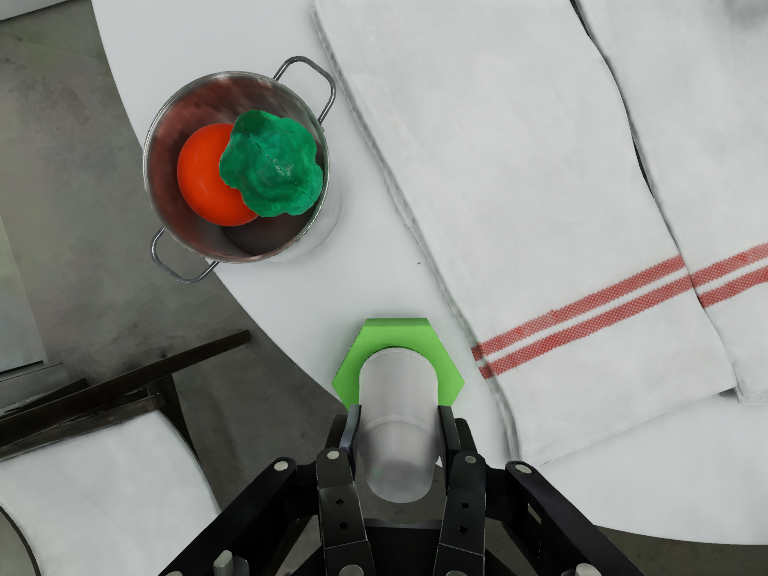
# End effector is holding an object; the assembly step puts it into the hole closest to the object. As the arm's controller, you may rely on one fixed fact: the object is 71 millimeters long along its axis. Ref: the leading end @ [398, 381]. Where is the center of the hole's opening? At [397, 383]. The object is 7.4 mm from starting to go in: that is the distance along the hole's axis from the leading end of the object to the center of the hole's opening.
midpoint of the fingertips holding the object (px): [399, 417]
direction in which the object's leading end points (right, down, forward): [0.03, -0.32, 0.95]
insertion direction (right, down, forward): [0.03, -0.07, 1.00]
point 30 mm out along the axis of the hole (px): [398, 401]
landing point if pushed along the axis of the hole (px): [398, 377]
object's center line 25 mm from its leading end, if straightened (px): [398, 396]
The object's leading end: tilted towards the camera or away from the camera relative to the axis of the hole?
towards
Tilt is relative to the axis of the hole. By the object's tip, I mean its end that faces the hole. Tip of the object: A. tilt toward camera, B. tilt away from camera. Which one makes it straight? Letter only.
B
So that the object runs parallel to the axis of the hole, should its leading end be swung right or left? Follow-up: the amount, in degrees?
1° left
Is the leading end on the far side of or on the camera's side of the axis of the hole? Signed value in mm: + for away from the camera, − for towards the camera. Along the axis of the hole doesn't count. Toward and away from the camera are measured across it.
-3.7
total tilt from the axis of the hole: 15°
